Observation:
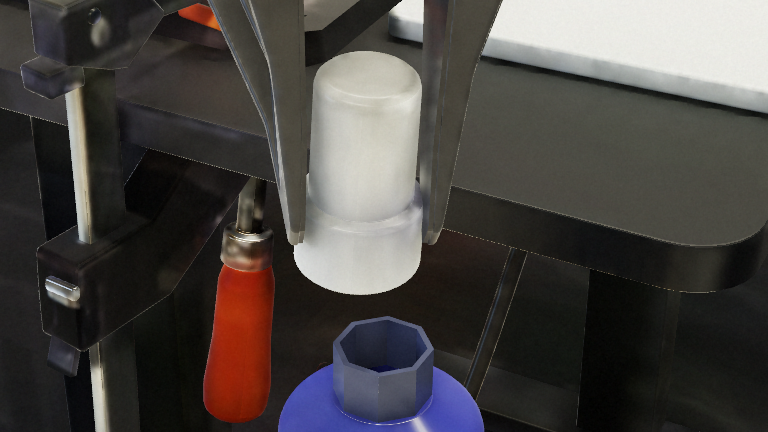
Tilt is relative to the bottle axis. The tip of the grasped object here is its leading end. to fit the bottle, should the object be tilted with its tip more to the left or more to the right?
right

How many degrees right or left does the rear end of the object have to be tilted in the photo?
2° left.

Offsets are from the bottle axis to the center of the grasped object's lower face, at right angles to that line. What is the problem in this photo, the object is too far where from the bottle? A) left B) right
A

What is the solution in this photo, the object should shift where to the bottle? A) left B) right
B

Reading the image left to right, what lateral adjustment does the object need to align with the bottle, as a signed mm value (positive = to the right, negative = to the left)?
+6.3 mm

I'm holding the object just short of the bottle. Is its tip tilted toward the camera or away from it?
Away from the camera.
